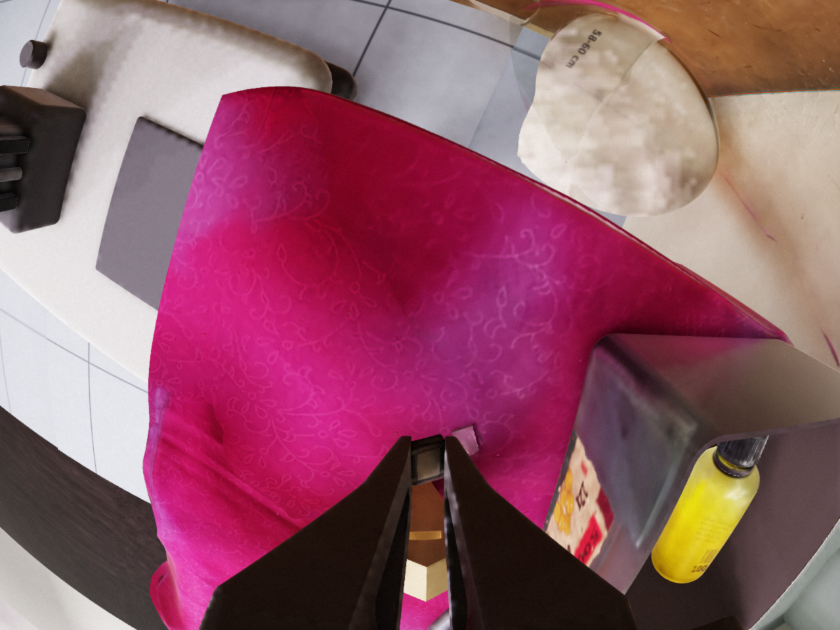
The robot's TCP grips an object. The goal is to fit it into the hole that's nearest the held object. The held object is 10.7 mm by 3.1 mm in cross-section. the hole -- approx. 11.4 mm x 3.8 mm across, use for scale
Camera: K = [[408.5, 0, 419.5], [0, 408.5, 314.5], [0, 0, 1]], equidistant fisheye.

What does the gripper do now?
Swing the object's rear end 4° to the far side, pivoting on its leading end. Turn it 18° clockwise, as seen from its rear end. Shift the object 1.8 mm to the far side. Then slide it straight in.
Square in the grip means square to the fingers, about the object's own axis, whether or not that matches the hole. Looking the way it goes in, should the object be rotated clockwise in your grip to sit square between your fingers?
Yes
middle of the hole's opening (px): [424, 535]
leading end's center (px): [426, 479]
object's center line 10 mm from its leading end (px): [426, 456]
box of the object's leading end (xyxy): [408, 472, 445, 487]
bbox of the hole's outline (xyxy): [407, 530, 440, 539]
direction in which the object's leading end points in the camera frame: [0.01, 0.92, 0.39]
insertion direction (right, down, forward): [0.00, 0.95, 0.32]
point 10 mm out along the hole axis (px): [424, 516]
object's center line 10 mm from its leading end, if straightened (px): [427, 454]
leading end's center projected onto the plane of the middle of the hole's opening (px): [425, 539]
